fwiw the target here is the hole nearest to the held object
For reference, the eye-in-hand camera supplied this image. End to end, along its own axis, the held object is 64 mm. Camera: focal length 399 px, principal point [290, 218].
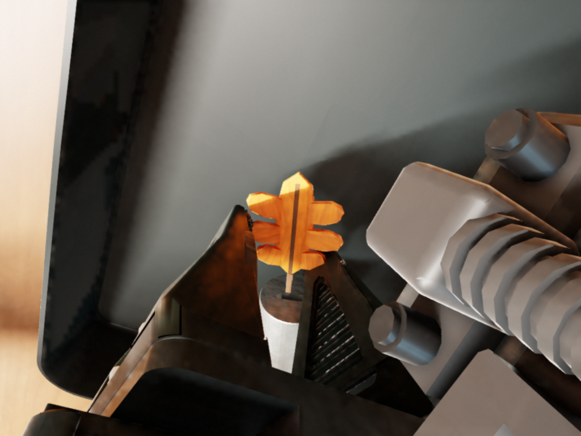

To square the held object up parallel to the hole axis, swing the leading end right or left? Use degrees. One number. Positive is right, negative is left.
-1
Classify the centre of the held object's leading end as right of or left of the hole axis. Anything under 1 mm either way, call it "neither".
left
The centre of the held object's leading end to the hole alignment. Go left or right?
right
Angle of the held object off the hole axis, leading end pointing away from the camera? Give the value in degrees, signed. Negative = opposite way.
+9
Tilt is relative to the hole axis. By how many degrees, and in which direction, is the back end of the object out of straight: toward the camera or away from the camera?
9°, toward the camera
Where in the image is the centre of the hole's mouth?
[293, 297]
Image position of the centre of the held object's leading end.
[288, 291]
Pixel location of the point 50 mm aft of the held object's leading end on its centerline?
[296, 206]
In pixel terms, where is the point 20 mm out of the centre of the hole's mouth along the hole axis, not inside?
[297, 262]
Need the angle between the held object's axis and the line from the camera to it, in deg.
36°
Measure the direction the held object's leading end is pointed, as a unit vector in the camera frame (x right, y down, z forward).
[-0.06, 0.72, 0.69]
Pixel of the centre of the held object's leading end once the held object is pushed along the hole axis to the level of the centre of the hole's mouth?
[288, 295]
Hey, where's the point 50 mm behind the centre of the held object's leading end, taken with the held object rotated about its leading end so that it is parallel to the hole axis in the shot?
[299, 192]
